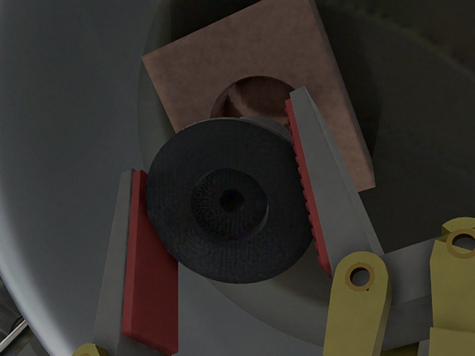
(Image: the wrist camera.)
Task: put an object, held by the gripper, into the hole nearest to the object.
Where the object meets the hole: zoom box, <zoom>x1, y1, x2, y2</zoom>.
<zoom>110, 0, 400, 290</zoom>
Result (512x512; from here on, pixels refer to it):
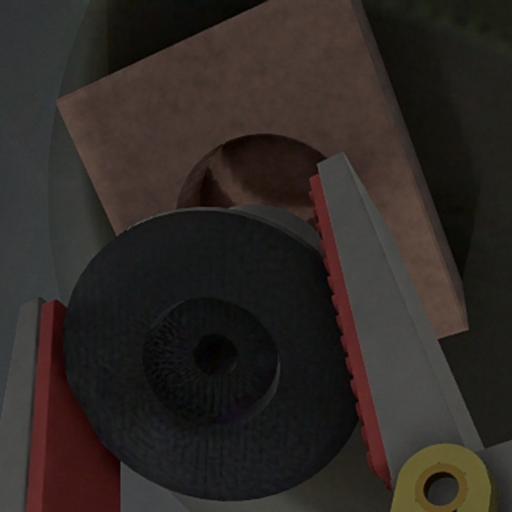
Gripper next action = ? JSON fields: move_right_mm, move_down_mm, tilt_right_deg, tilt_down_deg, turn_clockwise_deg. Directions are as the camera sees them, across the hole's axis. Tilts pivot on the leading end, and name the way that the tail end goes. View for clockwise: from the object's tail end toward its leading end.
{"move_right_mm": -0.6, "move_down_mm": -9.7, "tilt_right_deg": 0, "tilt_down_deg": 0, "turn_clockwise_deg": 0}
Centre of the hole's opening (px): (264, 228)
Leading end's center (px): (256, 285)
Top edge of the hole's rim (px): (266, 133)
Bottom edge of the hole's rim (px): (263, 315)
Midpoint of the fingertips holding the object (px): (202, 269)
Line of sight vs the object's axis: 20 deg
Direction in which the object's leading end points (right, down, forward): [0.21, -0.33, 0.92]
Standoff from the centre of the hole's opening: 13.0 mm
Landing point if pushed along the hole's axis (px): (266, 269)
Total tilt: 0 deg
